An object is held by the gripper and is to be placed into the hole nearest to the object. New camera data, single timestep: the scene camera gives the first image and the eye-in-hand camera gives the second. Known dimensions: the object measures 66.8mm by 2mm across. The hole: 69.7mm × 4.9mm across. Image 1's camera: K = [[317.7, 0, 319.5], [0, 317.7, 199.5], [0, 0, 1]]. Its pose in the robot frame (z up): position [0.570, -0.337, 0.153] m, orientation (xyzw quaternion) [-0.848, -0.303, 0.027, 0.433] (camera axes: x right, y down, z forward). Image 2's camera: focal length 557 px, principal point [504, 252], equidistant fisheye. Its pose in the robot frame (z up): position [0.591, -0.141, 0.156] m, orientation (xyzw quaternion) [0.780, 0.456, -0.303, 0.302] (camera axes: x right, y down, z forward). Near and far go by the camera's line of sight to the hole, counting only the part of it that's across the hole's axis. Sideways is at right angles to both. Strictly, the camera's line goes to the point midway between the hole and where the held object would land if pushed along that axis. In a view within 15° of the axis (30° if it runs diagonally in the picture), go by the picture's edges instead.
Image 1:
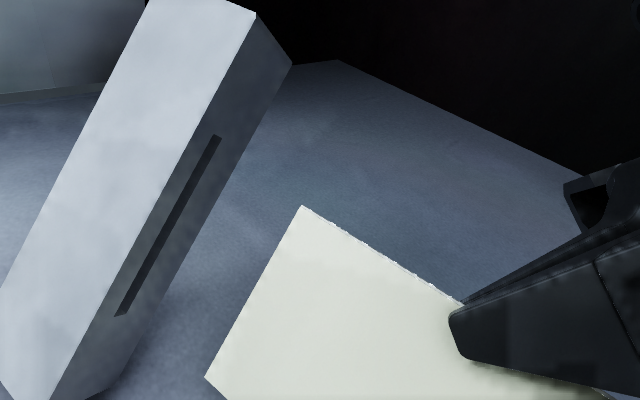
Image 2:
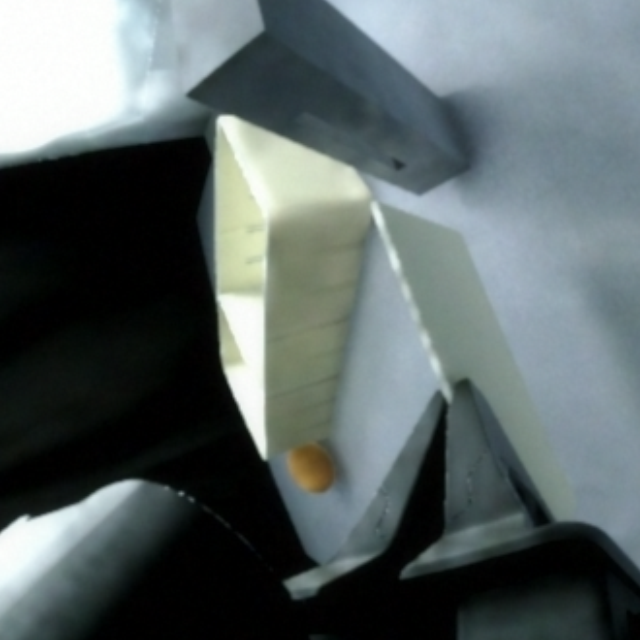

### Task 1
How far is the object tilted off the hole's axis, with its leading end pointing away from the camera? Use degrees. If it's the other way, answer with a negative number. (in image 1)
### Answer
+1
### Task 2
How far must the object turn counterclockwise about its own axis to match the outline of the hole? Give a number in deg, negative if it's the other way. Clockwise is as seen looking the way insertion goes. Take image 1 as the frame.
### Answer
0
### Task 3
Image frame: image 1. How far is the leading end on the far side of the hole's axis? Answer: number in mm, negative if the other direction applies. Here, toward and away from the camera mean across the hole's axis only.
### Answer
+11.2
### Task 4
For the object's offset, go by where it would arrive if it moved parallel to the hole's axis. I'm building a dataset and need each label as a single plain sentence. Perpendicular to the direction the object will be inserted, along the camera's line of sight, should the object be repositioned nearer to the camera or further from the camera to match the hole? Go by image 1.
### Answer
It should be repositioned nearer to the camera.
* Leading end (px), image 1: [252, 291]
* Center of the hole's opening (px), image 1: [168, 227]
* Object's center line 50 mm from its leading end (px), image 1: [384, 393]
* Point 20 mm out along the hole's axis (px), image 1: [210, 260]
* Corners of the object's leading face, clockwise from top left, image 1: [300, 205], [303, 205], [207, 373], [203, 375]
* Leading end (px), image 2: [422, 219]
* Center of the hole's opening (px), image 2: [358, 145]
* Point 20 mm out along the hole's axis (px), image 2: [376, 195]
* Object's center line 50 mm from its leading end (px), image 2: [480, 362]
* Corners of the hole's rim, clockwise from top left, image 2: [292, 120], [305, 111], [407, 165], [397, 171]
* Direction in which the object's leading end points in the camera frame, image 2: [-0.39, -0.90, 0.20]
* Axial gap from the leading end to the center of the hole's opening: 33.7 mm
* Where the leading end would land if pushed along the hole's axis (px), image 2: [388, 134]
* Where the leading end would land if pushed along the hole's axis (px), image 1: [183, 238]
